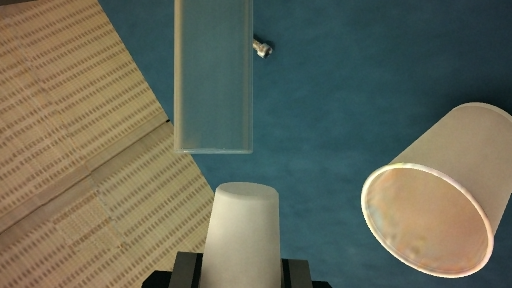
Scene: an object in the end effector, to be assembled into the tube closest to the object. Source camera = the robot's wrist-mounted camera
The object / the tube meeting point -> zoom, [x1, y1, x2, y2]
[130, 58, 360, 288]
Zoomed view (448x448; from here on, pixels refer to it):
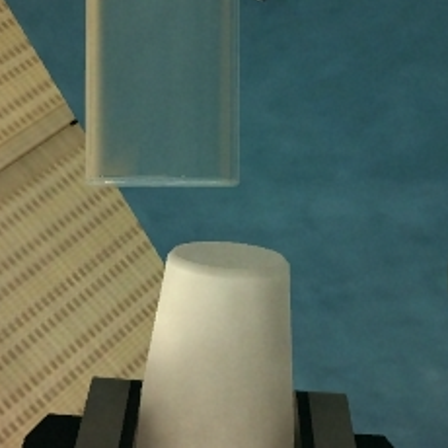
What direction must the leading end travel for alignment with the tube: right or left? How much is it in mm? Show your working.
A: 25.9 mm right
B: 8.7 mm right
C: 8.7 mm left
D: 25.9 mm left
Leading end at (229, 254), tube at (162, 186)
Gap along the axis ≈ 8.5 mm
Pushed straight in, it lands at (229, 186)
Its miss has a component of 66.6 px right
Scale that way ≈ 7.67 px/mm
Offset = 66.6 / 7.67 = 8.7 mm
Final answer: C
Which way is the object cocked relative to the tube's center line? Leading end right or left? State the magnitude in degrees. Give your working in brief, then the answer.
Leading end at (229, 254)
20 mm back along its center line: (216, 407)
If it were straight, that would be at (228, 416)
The difference has a component of 11.6 px left
At about 7.97 px/mm, that's 11.6 / 7.97 = 1.5 mm
Its tail end leans asin(1.5 / 20) = 4° that way, so its leading end points right
Final answer: 4° right
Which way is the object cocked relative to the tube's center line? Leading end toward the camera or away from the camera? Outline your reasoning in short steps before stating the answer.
If it were straight, the object would be seen about 93° from end-on
It's seen about 103° from end-on
Its tail end leans 103 - 93 = 10° away from the camera, so its leading end points toward the camera
Final answer: toward
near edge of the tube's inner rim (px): (160, 185)
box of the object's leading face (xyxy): [167, 240, 290, 270]
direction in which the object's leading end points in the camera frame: [0.08, -0.98, -0.16]
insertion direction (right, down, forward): [0.00, -1.00, 0.02]
